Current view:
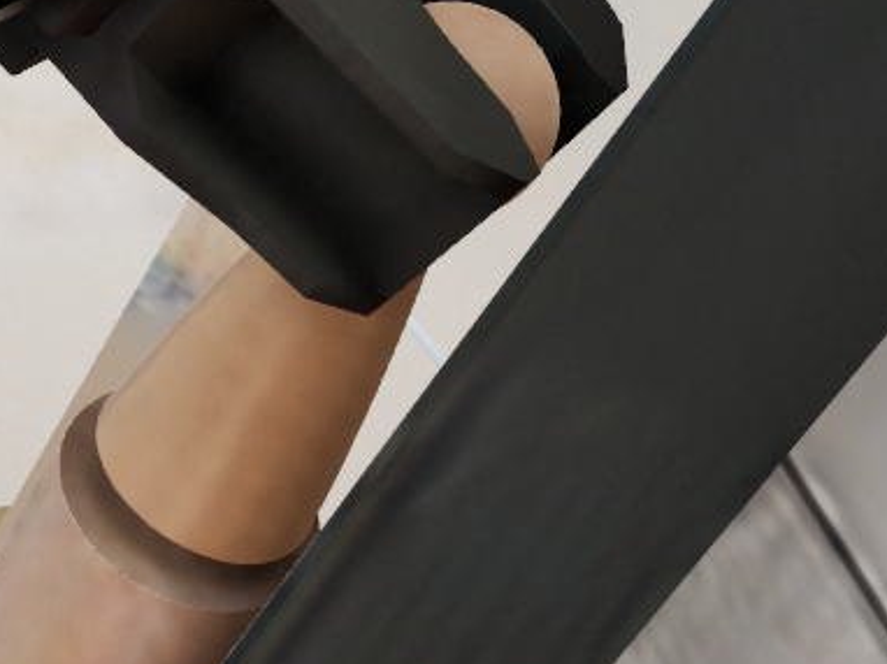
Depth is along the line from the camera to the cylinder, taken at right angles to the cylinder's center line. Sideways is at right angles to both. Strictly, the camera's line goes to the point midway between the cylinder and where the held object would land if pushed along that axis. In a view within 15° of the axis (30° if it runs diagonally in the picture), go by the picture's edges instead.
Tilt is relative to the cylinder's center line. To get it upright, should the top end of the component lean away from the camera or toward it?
toward
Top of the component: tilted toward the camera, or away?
Away
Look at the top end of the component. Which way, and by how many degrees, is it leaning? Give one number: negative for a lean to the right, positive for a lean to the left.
-2.1°
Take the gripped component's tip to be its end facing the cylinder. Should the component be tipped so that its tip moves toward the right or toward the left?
Its tip should move toward the right.
